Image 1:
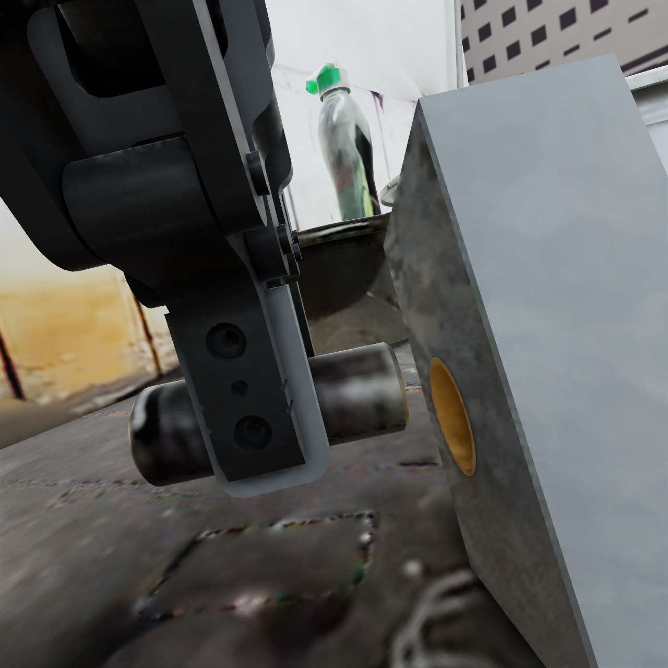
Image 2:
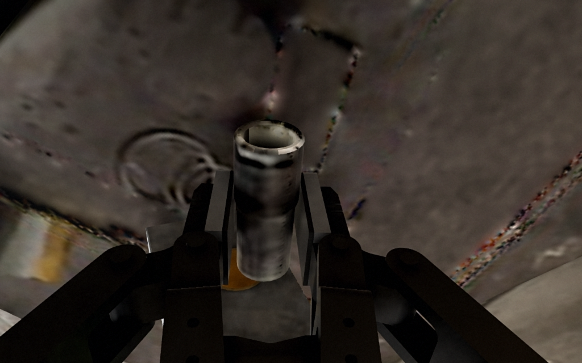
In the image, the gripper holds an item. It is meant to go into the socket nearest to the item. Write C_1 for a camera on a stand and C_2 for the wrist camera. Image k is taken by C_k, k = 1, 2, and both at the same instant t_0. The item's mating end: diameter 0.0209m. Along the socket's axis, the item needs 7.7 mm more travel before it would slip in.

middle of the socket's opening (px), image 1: (449, 414)
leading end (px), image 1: (397, 384)
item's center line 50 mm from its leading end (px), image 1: (189, 428)
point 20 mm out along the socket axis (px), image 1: (356, 436)
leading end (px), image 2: (263, 263)
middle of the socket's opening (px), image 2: (236, 268)
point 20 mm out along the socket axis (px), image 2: (236, 231)
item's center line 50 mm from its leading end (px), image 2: (268, 156)
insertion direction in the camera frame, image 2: [-0.07, 0.84, 0.54]
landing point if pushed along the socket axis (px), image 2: (262, 277)
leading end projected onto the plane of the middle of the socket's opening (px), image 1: (429, 377)
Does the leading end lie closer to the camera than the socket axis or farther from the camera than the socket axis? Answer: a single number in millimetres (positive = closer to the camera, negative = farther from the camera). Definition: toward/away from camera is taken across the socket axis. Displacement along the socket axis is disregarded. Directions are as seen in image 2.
5
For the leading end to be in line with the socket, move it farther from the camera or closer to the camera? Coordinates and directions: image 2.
farther
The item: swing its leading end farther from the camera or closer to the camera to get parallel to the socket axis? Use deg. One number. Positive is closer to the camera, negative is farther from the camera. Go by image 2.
1
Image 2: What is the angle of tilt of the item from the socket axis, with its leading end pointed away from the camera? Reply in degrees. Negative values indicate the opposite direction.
1
